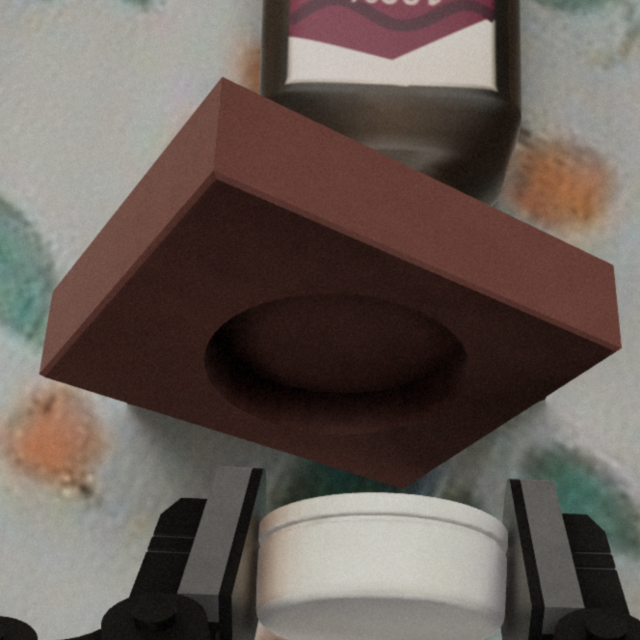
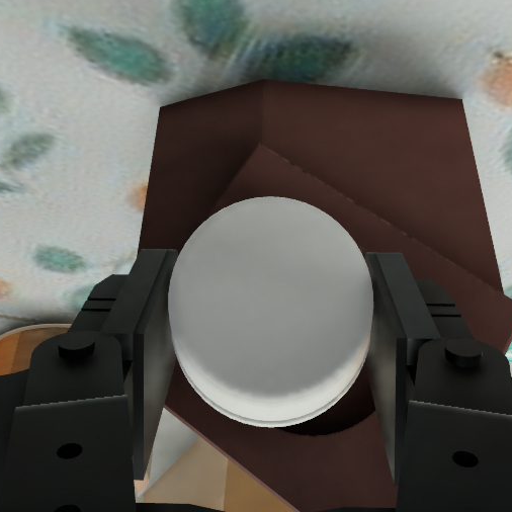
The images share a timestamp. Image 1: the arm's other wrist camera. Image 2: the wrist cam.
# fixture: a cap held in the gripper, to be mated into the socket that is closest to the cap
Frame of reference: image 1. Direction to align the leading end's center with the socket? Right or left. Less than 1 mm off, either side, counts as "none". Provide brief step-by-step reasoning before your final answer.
Leading end at (383,533), socket at (337,370)
Gap along the axis ≈ 30.9 mm
Pushed straight in, it lands at (385,359)
Its miss has a component of 47.1 px right
Scale that way ≈ 6.16 px/mm
Offset = 47.1 / 6.16 = 7.6 mm
=> Left

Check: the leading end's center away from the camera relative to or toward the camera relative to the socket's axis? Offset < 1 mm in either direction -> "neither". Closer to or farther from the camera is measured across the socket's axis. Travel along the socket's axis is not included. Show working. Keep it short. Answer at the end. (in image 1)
Leading end at (383,533), socket at (337,370)
Gap along the axis ≈ 30.9 mm
Pushed straight in, it lands at (385,359)
Its miss has a component of 12.1 px toward the camera
Scale that way ≈ 3.28 px/mm
Offset = 12.1 / 3.28 = 3.7 mm
=> Toward

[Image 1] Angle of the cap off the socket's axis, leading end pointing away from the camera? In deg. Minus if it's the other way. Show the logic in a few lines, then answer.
If it were straight, the cap would be seen about 65° from end-on
It's seen about 72° from end-on
Its tail end leans 72 - 65 = 7° away from the camera, so its leading end points toward the camera
=> -7

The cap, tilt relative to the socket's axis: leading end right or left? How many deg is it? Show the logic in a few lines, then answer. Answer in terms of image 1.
Leading end at (383,533)
10 mm back along its center line: (381,598)
If it were straight, that would be at (383,596)
The difference has a component of 1.3 px left
At about 6.84 px/mm, that's 1.3 / 6.84 = 0.2 mm
Its tail end leans asin(0.2 / 10) = 1° that way, so its leading end points right
=> Right, 1 degree
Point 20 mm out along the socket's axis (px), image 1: (334,479)
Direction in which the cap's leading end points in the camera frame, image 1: [0.01, -0.93, 0.38]
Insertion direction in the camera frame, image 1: [-0.02, -0.88, 0.48]
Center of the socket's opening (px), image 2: (309,325)
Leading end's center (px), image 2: (271,315)
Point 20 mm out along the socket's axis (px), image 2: (310,307)
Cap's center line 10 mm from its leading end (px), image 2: (270,298)
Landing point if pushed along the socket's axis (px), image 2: (275,342)

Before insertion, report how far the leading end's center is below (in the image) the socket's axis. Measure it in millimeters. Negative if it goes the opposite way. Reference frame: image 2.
3.5

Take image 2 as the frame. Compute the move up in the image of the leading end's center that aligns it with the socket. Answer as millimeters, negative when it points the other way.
3.5
